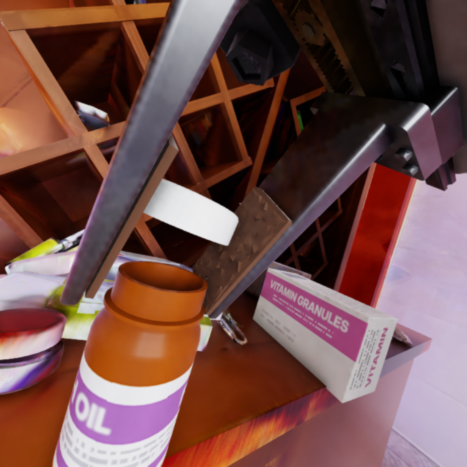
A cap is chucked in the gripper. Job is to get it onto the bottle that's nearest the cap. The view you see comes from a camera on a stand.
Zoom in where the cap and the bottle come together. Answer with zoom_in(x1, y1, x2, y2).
zoom_in(80, 140, 250, 310)
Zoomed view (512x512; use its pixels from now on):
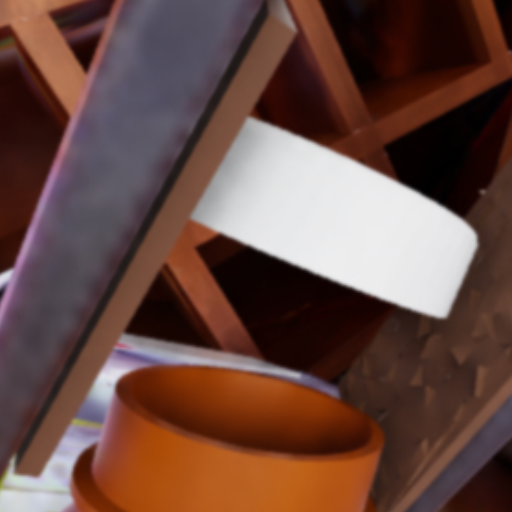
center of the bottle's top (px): (259, 406)
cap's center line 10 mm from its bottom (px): (338, 180)
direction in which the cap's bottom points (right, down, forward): [-0.40, 0.92, -0.01]
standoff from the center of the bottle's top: 18.7 mm
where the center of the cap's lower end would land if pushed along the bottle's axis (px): (261, 406)
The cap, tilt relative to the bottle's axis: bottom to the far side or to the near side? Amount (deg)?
0 degrees
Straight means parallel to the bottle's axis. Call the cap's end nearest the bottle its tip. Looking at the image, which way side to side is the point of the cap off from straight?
Left
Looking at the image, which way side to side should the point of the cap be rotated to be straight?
Right
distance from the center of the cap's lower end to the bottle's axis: 0.4 mm
